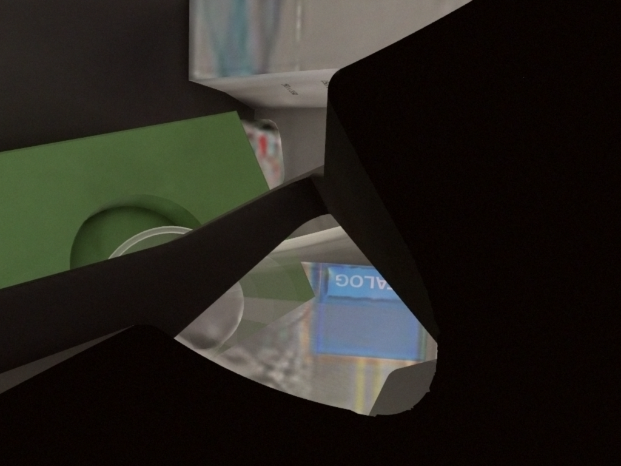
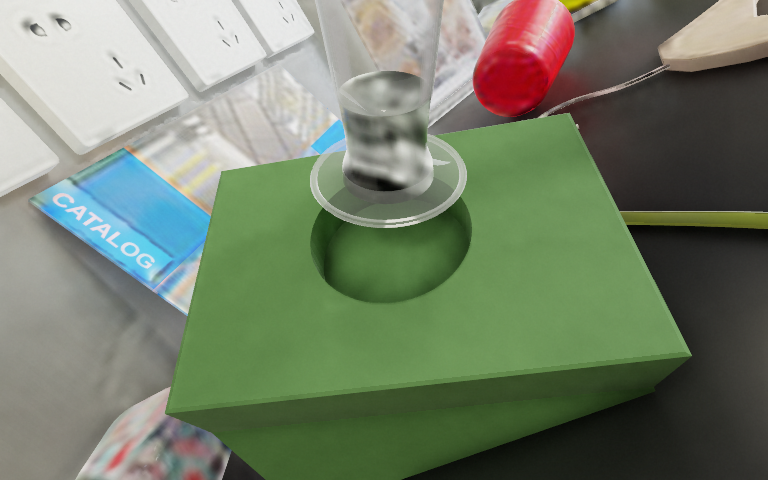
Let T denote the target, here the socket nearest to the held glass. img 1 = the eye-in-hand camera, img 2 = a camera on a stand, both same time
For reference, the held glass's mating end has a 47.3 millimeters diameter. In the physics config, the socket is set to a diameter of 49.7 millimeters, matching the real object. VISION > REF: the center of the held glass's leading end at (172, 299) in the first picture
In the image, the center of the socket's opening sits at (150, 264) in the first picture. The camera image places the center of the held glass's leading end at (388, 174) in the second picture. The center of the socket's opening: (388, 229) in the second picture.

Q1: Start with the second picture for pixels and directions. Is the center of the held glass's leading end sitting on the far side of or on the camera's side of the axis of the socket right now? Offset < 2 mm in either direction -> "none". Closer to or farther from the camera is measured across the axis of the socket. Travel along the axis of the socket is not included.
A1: far side

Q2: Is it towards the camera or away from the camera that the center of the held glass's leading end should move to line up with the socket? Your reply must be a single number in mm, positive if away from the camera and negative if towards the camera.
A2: -13.2

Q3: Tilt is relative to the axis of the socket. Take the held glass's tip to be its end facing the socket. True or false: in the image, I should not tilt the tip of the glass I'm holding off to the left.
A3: True

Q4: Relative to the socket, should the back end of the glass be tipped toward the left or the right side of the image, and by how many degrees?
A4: Toward the left side, 8.0 degrees

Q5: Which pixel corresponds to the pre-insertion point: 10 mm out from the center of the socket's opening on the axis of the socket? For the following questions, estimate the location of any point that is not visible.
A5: (383, 209)

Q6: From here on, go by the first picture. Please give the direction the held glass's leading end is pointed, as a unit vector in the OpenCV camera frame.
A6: [-0.58, 0.06, 0.81]

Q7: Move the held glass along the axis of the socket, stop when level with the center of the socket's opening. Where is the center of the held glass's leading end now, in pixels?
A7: (160, 302)

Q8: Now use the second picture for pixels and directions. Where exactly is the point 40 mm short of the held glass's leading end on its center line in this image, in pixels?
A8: (381, 38)

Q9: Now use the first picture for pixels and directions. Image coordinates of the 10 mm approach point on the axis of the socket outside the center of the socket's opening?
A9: (161, 258)

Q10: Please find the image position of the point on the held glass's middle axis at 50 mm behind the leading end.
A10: (242, 312)

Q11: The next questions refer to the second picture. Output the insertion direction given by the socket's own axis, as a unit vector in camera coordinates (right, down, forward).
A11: [0.16, 0.57, 0.81]

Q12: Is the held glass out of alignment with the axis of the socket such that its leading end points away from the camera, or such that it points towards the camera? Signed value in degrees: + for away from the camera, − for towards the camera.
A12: -7.3

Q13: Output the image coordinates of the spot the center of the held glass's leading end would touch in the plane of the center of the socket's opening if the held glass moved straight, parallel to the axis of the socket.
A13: (392, 195)

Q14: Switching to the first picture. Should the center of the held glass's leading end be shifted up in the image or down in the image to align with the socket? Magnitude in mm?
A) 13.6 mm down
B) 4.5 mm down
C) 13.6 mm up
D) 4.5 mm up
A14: C

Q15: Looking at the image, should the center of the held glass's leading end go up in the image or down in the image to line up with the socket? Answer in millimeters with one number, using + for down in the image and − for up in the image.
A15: -13.6
